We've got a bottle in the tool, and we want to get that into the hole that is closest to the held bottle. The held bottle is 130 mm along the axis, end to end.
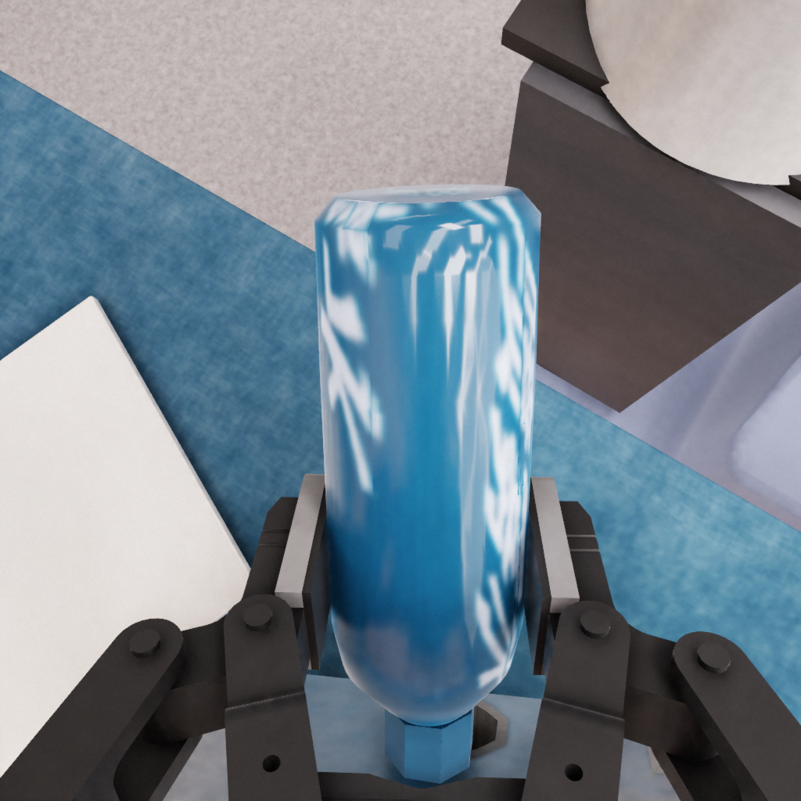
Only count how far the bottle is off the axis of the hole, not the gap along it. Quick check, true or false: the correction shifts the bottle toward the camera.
False
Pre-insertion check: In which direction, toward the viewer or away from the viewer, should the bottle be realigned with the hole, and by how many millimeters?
Away from the viewer, 15.4 mm
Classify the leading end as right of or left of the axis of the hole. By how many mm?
Left, 6.3 mm
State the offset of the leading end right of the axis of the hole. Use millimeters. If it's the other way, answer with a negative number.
-6.3
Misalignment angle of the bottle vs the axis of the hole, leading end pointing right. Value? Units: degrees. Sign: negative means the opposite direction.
0.1
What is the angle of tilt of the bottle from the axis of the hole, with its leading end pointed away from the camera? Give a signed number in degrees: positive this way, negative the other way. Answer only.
11.9
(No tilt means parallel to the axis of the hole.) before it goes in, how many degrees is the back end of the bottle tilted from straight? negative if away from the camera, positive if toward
+11.9°
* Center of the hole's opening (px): x=454, y=725
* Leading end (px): x=429, y=747
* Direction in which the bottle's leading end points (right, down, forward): [0.01, 0.94, 0.35]
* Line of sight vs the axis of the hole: 58.4°
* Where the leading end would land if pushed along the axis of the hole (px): x=429, y=760
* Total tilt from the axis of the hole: 11.9°
